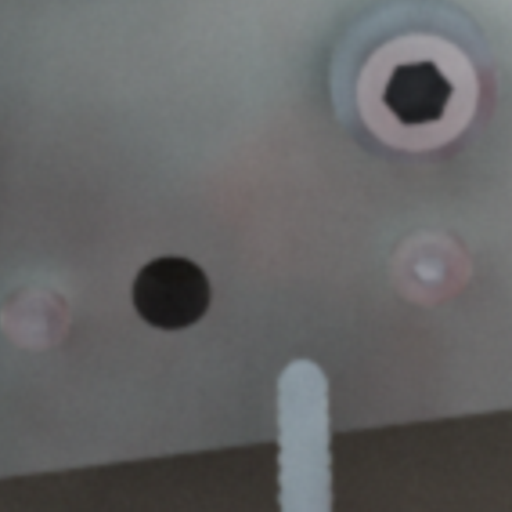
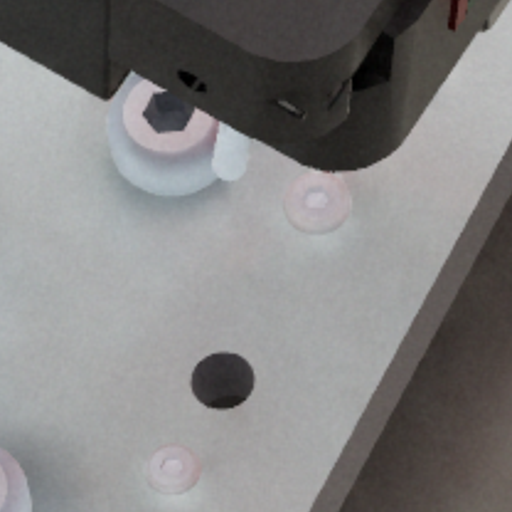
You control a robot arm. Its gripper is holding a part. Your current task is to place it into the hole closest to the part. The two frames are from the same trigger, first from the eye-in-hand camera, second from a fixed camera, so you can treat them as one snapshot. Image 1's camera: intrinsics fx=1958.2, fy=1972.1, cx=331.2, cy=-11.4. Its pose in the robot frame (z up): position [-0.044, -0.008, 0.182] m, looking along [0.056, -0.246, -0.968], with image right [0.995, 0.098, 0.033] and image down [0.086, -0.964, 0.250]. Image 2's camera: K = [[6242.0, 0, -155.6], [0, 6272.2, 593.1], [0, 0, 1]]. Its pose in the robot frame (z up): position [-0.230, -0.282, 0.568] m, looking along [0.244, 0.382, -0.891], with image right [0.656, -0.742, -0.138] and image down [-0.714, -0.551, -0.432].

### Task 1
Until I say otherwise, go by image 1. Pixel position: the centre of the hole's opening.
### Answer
(171, 293)
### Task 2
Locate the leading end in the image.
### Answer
(302, 376)
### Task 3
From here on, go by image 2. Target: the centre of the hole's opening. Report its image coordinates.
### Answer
(222, 380)
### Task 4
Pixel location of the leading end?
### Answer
(228, 167)
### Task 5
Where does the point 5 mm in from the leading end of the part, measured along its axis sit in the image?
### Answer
(233, 146)
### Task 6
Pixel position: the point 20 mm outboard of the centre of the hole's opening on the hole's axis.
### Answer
(204, 280)
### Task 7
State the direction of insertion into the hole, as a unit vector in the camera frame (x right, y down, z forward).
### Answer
[0.14, 0.43, 0.89]
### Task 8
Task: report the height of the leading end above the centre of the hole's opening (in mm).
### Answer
22.9 mm
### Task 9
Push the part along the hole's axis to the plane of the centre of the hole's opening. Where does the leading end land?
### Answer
(248, 284)
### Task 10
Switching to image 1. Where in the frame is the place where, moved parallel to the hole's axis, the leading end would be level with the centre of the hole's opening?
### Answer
(296, 247)
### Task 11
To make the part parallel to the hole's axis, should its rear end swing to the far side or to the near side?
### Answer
near side
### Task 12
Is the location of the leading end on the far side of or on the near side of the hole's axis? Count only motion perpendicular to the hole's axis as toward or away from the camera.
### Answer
near side
